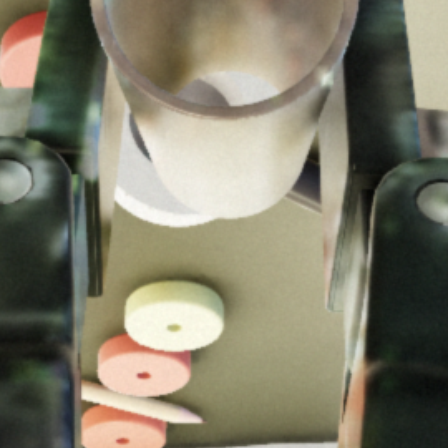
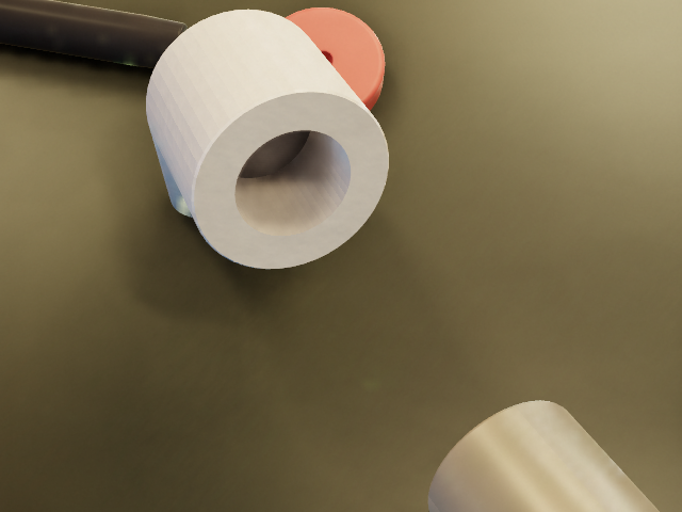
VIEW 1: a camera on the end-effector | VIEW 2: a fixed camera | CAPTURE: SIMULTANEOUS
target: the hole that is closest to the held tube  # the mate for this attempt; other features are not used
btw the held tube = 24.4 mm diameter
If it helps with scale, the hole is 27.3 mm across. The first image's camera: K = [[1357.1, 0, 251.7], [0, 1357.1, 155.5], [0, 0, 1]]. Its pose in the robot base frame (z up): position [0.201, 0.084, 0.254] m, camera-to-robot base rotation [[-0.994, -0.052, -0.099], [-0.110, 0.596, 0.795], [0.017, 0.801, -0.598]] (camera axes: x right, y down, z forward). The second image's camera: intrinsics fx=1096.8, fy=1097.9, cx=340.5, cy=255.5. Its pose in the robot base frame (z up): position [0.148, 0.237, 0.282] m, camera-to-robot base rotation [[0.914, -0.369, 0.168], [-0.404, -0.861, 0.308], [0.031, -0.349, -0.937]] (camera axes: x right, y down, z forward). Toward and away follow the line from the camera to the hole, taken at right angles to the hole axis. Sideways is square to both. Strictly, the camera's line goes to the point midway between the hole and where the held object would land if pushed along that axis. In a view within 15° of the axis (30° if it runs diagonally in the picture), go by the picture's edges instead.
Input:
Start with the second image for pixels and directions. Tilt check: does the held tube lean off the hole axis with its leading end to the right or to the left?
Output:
Left
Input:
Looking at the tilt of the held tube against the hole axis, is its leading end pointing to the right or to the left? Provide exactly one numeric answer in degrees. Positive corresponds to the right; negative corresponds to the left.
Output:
-5
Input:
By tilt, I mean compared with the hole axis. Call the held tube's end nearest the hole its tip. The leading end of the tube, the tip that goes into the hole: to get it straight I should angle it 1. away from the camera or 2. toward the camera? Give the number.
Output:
1
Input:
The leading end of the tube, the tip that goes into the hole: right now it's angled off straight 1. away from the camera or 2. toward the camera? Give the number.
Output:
2
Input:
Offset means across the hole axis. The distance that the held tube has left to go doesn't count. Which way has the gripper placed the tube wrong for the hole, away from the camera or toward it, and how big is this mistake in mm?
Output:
Toward the camera, 17.6 mm.
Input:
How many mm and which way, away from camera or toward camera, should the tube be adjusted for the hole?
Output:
17.6 mm away from the camera.
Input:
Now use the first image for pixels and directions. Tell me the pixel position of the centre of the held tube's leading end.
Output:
(229, 140)
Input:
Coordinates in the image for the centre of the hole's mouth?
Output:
(187, 116)
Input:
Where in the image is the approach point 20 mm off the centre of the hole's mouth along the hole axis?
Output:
(193, 103)
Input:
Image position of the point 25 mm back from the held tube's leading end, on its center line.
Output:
(228, 111)
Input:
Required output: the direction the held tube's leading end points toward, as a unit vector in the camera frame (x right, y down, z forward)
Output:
[-0.01, 0.14, 0.99]
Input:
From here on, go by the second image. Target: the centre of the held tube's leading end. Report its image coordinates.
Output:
(501, 466)
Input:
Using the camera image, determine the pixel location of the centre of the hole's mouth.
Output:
(293, 184)
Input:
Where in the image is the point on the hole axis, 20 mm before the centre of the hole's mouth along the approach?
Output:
(325, 234)
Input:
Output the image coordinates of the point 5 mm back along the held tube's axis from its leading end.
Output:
(521, 491)
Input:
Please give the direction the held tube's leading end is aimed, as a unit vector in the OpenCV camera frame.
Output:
[-0.45, -0.55, 0.70]
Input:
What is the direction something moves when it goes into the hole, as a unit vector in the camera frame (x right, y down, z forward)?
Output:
[-0.36, -0.56, 0.74]
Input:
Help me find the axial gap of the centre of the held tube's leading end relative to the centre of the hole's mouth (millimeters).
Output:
103.6
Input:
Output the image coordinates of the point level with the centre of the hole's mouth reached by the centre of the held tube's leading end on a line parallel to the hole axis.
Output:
(270, 121)
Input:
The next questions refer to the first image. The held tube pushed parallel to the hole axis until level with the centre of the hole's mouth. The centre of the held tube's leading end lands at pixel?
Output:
(190, 192)
